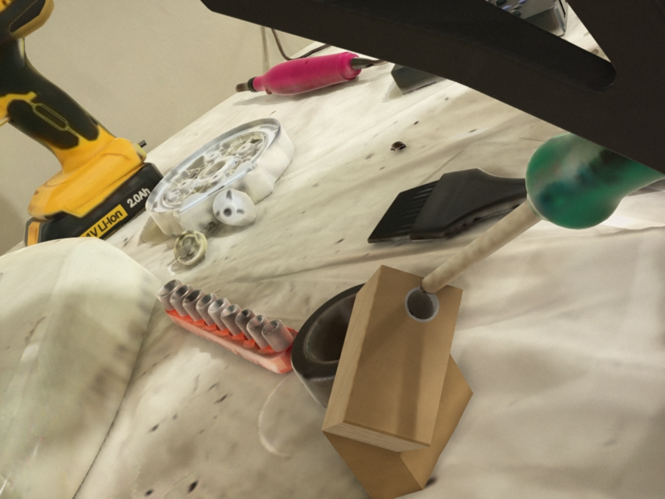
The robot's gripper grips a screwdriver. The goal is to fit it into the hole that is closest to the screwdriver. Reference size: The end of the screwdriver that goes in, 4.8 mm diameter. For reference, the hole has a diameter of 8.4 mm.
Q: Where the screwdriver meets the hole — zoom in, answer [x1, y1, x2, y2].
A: [370, 240, 470, 340]
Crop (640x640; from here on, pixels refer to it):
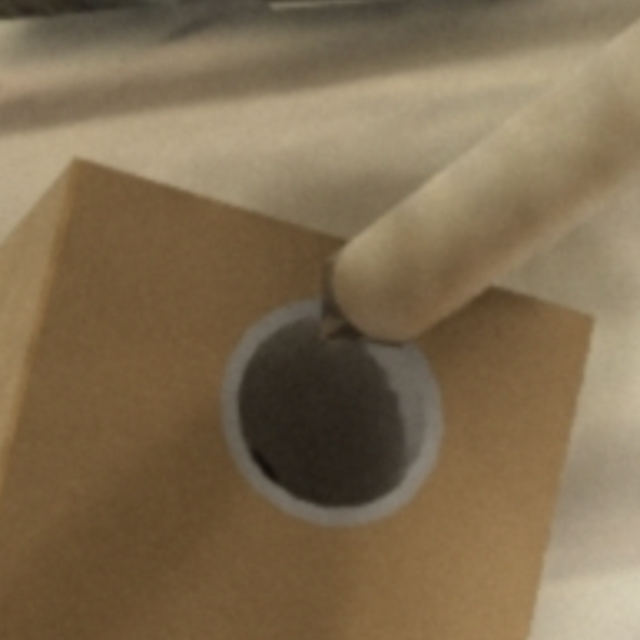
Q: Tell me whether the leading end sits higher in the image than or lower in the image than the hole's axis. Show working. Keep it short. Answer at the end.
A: Leading end at (333,324), hole at (332,411)
Gap along the axis ≈ 1.8 mm
Pushed straight in, it lands at (322,334)
Its miss has a component of 76.7 px up in the image
Scale that way ≈ 22.8 px/mm
Offset = 76.7 / 22.8 = 3.4 mm
Answer: Higher
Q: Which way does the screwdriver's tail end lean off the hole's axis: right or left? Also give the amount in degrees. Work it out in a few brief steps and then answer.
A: Leading end at (333,324)
30 mm back along its center line: (596,137)
If it were straight, that would be at (558,135)
The difference has a component of 38.1 px right
At about 25.95 px/mm, that's 38.1 / 25.95 = 1.5 mm
Its tail end leans asin(1.5 / 30) = 3° that way, so its leading end points left
Answer: Right, 3°
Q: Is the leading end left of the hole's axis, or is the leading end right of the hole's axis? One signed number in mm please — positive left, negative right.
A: 0.3
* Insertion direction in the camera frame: [-0.17, 0.28, 0.94]
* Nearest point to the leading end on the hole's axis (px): (344,402)
